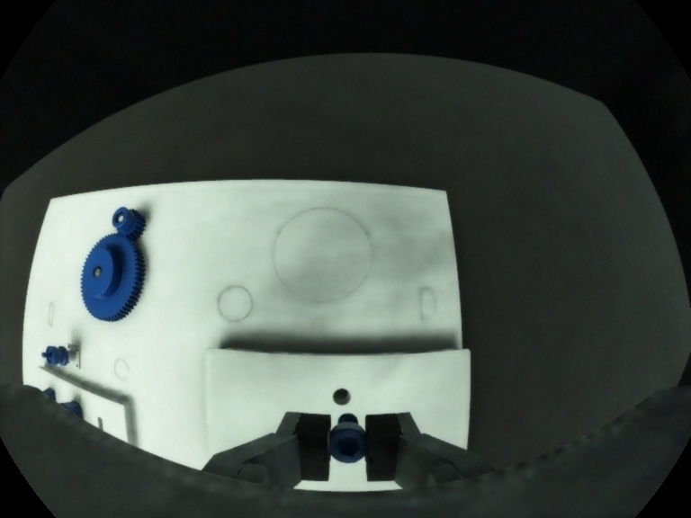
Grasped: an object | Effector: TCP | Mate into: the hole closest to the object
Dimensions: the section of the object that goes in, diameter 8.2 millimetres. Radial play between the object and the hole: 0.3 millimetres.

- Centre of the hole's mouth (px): (342, 396)
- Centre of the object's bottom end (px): (347, 421)
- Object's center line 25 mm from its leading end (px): (347, 443)
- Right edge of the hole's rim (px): (350, 396)
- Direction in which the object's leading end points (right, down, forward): [0.02, 0.31, 0.95]
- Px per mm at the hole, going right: 1.9
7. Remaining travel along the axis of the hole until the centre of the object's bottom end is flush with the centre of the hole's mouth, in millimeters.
Unclear when looking along the axis: roughly 24 to 39 mm. A side view would help.
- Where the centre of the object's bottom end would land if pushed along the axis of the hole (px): (341, 404)
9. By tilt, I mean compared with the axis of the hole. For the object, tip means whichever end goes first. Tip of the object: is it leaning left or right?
Right.
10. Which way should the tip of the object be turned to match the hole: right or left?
Left
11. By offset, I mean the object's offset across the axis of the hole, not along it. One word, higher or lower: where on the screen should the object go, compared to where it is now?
higher
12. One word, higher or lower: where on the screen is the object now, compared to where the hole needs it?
lower
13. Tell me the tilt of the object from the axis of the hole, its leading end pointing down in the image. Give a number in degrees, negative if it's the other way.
1
